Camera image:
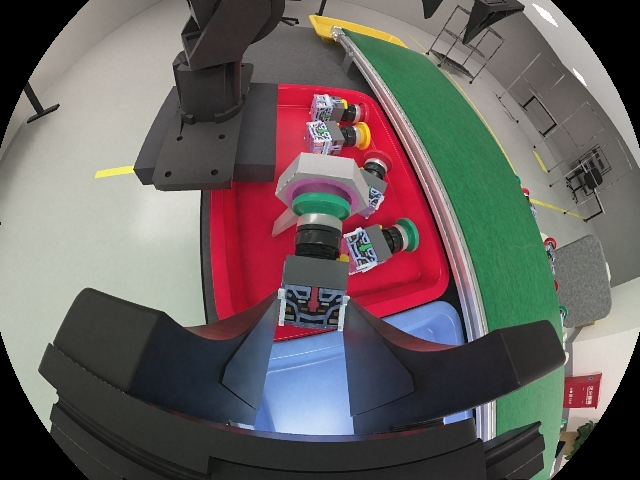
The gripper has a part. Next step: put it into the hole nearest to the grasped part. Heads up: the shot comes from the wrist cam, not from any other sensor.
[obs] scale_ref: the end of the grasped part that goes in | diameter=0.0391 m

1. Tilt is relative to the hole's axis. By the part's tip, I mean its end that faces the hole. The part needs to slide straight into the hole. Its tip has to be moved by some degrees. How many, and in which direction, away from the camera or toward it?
8.1 degrees, away from the camera.

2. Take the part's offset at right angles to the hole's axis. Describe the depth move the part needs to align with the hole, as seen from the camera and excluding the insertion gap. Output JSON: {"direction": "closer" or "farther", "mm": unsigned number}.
{"direction": "farther", "mm": 3.3}

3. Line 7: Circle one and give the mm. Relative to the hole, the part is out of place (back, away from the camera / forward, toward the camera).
Forward, toward the camera, 3.3 mm
